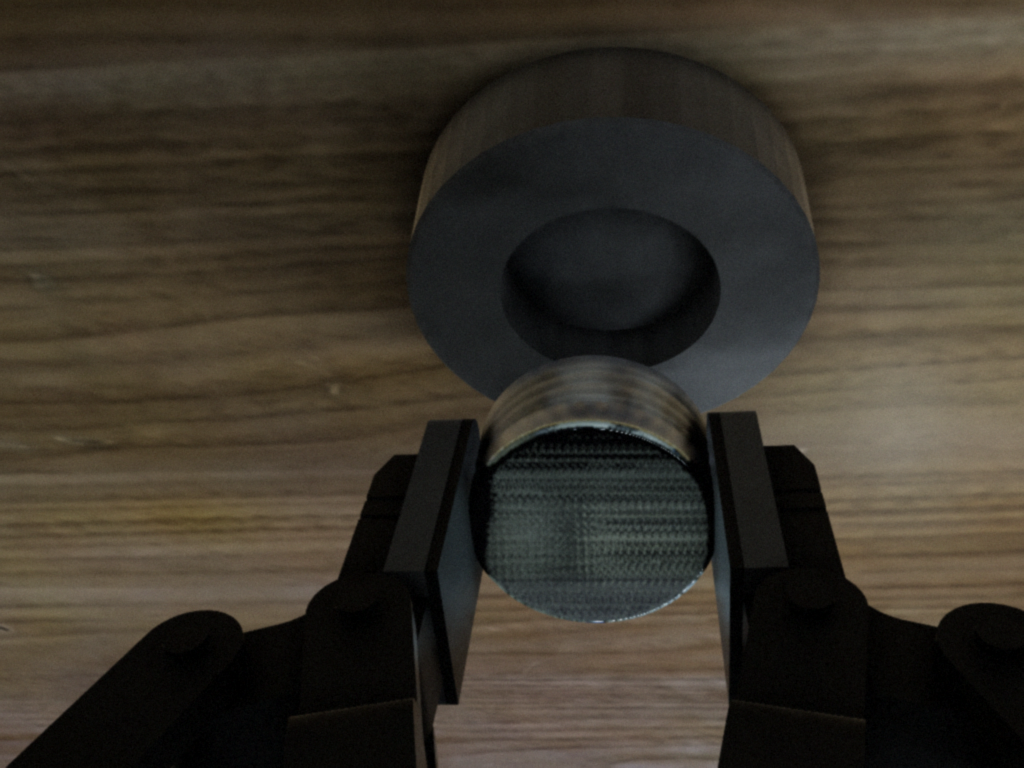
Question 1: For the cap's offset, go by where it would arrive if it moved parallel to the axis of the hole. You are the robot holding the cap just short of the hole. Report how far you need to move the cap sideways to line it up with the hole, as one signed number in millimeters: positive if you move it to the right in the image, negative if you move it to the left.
+2 mm

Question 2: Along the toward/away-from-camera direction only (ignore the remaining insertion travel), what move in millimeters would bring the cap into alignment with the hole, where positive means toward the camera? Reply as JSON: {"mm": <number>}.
{"mm": 5}

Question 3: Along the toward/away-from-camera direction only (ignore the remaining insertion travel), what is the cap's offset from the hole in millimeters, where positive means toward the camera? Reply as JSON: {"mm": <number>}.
{"mm": -5}

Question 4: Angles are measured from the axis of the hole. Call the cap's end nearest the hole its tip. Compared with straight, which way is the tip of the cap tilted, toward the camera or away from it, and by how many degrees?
Away from the camera, 15.9°

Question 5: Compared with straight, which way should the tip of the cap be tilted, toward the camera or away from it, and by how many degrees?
Toward the camera, 15.9°
